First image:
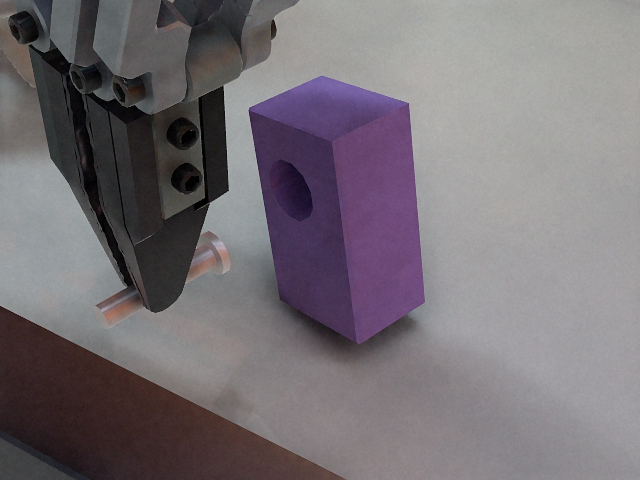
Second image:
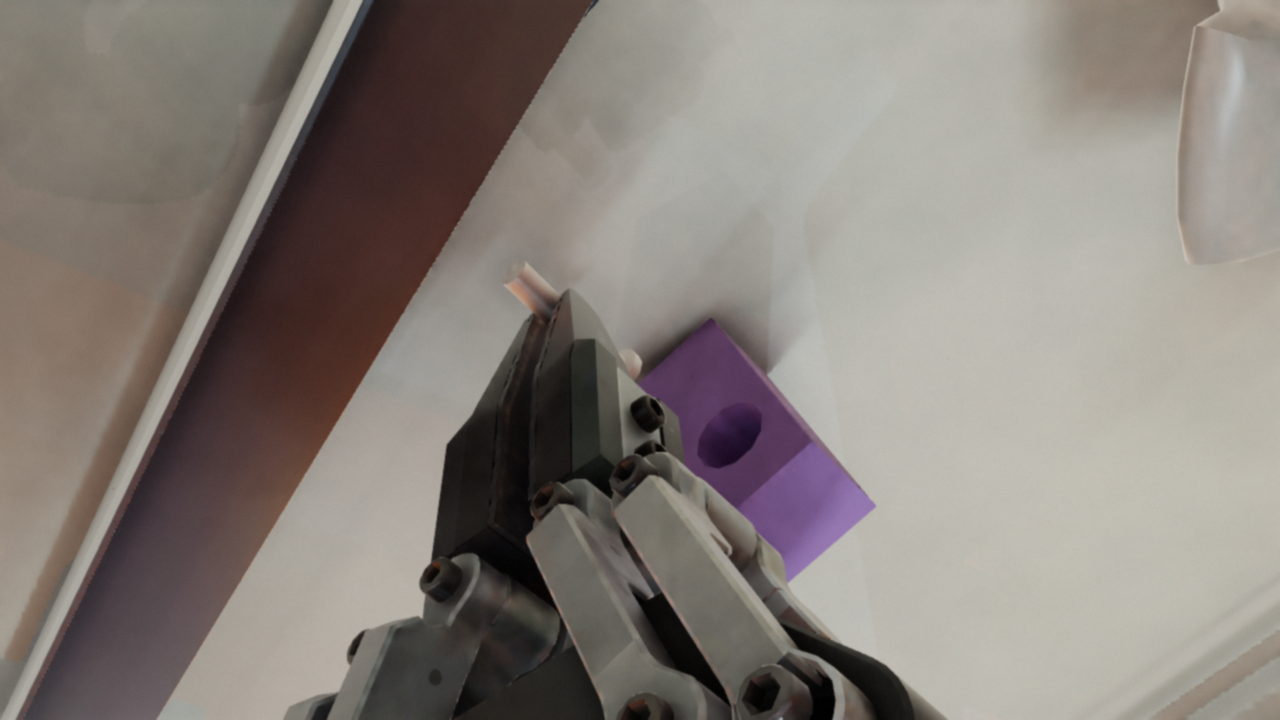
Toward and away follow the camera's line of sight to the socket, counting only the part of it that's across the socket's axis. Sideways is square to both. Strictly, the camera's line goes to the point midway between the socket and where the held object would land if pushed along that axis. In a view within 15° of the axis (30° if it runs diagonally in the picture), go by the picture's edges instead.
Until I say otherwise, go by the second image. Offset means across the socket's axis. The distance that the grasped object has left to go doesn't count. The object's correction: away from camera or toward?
Toward the camera.
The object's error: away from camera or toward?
Away from the camera.
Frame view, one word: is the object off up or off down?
down
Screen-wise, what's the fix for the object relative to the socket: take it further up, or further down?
Take it further up on the screen.
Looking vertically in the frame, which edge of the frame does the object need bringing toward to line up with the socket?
The top edge
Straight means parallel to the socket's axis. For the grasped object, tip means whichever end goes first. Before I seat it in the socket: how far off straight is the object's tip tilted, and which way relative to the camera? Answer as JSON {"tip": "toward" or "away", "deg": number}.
{"tip": "toward", "deg": 3}
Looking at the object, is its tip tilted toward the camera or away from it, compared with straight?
toward
